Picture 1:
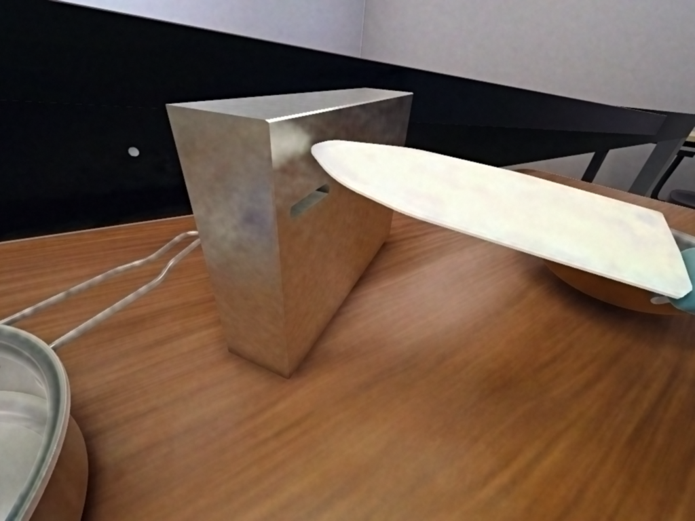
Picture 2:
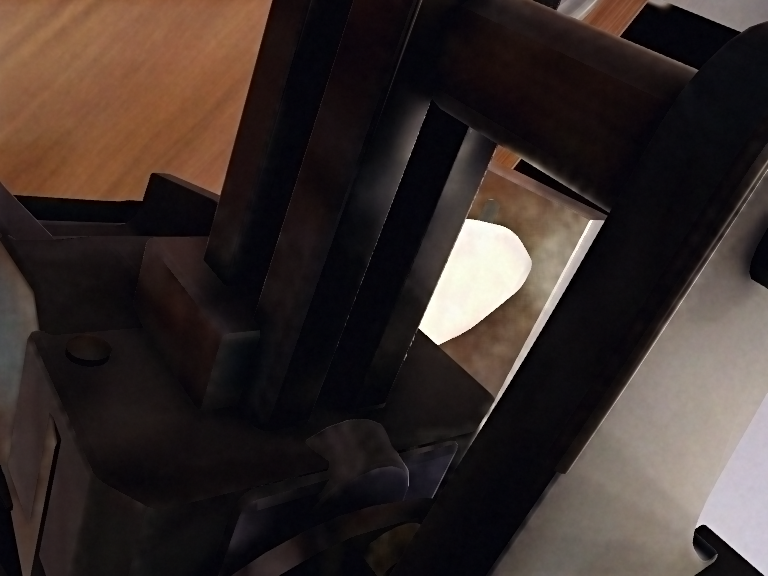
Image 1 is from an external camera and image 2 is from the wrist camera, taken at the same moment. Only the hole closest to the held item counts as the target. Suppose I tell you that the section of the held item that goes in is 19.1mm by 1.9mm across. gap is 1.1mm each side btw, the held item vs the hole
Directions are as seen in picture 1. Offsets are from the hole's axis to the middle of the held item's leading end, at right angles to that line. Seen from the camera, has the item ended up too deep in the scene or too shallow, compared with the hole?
Too shallow
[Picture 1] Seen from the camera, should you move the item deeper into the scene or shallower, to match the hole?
Deeper
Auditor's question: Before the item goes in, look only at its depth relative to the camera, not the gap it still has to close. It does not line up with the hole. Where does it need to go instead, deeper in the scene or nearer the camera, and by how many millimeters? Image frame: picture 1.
Deeper in the scene, 6.3 mm
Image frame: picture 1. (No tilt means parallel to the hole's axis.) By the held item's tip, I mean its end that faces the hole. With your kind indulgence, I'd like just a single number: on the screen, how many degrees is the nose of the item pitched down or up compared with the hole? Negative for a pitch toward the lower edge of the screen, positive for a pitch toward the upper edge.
+6.3°
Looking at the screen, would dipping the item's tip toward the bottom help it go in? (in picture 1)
Yes
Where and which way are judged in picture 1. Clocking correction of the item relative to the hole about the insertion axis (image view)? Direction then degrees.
CW 18.2 deg
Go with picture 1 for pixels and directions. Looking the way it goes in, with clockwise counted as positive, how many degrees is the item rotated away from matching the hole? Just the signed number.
-18.2
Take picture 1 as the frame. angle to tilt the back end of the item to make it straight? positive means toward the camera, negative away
+10.6°
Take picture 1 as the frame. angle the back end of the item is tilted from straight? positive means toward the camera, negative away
-10.6°
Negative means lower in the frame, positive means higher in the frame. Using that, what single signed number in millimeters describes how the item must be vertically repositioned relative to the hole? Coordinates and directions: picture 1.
-12.6 mm
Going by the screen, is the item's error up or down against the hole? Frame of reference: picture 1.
The error is up on the screen.
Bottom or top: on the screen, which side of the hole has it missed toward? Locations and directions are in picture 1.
top
